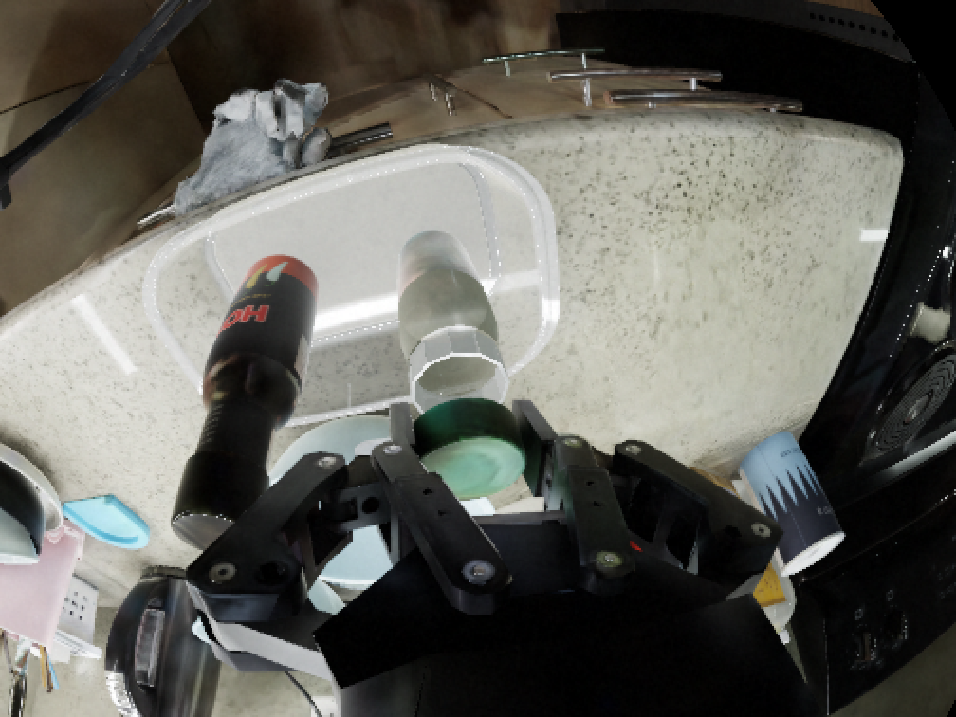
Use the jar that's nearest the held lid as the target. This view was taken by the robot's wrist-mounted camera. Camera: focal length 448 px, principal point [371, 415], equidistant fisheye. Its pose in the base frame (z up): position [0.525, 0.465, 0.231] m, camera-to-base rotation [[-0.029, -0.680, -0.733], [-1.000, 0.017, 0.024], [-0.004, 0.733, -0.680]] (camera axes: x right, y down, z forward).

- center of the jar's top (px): [460, 390]
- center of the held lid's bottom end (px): [462, 434]
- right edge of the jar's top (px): [509, 381]
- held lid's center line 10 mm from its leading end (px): [466, 456]
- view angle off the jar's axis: 45°
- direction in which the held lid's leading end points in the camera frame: [0.00, -0.75, 0.66]
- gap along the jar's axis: 9.4 mm
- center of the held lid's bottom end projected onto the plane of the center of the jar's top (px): [459, 416]
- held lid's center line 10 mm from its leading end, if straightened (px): [465, 455]
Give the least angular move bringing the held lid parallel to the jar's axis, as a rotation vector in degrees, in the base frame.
[0, 1, 0]
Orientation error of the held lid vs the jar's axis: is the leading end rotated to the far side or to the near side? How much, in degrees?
near side, 1°
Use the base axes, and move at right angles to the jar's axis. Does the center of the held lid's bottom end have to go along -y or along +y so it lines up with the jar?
+y
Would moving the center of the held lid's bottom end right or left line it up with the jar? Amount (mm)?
right, 2.0 mm
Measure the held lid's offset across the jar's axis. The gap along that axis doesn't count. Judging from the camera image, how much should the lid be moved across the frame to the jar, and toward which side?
2.0 mm toward the right
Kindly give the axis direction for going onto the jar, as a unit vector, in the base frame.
[0.00, 0.00, -1.00]
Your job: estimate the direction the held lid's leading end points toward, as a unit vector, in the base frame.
[0.02, 0.01, -1.00]
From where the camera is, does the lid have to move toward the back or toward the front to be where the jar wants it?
front
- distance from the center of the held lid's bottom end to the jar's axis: 13.7 mm
